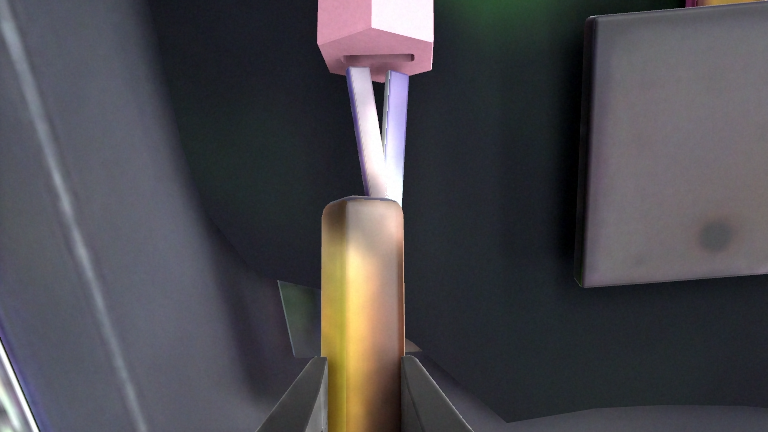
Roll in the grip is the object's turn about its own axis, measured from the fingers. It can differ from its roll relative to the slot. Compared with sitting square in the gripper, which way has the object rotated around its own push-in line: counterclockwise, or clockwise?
It has rotated clockwise, by 24 degrees.

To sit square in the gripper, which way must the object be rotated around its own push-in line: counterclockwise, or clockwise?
It must be rotated counterclockwise, by 24 degrees.

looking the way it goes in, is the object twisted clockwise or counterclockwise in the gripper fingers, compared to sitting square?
clockwise

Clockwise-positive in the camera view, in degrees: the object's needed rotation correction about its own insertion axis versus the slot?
-30°

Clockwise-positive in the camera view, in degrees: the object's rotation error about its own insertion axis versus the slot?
30°

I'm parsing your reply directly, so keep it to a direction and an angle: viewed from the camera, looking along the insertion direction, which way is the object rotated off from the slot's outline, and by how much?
clockwise 30°
